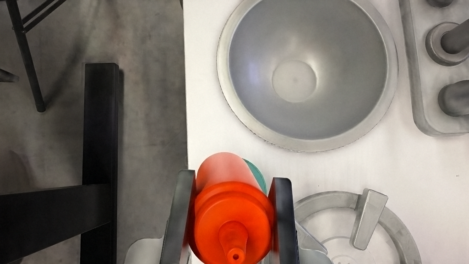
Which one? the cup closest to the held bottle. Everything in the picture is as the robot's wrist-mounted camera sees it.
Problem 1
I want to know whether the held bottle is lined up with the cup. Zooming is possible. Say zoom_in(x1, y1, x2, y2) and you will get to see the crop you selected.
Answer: zoom_in(130, 64, 330, 264)
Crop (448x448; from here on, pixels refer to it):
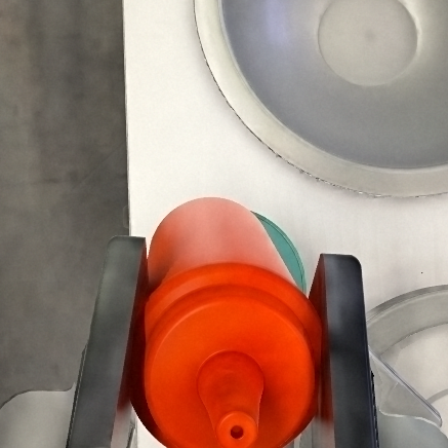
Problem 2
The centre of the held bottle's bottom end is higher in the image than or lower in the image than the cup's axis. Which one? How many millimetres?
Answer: 9 mm higher
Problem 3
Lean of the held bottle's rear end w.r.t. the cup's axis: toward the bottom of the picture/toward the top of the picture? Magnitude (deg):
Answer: 11 degrees down
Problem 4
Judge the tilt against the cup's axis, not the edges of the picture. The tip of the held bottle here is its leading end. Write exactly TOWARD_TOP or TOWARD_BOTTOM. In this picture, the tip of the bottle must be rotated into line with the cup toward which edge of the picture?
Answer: TOWARD_BOTTOM
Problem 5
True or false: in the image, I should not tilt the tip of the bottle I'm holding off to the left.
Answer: True
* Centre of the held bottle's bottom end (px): (210, 257)
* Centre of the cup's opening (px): (224, 289)
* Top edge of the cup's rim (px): (224, 209)
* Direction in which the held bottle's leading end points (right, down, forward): [-0.07, -0.07, 1.00]
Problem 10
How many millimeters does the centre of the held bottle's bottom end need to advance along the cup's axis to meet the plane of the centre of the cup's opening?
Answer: Hard to tell when looking along the axis: probably 1 to 24 mm. A look from the side would settle it.
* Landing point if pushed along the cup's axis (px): (210, 256)
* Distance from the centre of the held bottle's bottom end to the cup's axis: 10 mm
